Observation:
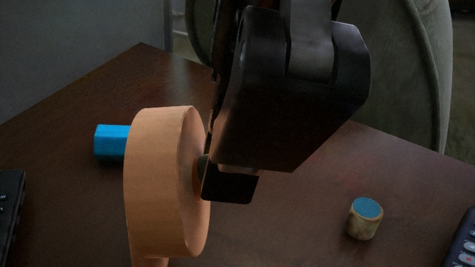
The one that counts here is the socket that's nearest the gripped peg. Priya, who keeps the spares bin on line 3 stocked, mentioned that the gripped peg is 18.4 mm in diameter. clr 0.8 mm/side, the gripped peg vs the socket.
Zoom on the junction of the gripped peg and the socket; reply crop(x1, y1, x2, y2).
crop(150, 130, 250, 230)
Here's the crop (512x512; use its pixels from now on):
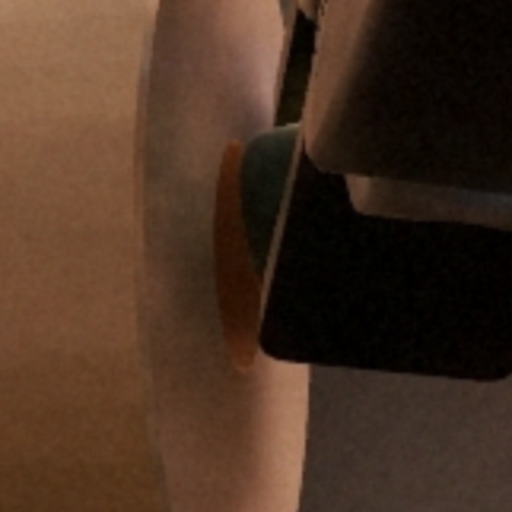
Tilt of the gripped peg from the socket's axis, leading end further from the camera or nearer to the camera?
Further
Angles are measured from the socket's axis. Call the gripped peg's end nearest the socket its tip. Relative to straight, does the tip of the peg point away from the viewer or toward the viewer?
away
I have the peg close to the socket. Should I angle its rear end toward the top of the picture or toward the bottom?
Bottom
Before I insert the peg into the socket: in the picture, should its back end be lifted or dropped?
Dropped
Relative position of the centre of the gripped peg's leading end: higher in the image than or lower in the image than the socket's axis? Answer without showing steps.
Higher
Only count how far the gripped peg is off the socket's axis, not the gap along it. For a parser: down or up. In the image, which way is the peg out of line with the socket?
up
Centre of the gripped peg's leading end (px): (271, 237)
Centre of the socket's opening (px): (240, 255)
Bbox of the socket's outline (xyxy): [214, 139, 264, 372]
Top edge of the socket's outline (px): (236, 139)
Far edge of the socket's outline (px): (264, 253)
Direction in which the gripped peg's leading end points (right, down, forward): [-0.96, 0.23, 0.17]
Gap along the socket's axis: 2 mm
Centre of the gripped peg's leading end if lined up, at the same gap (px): (265, 254)
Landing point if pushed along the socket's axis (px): (247, 238)
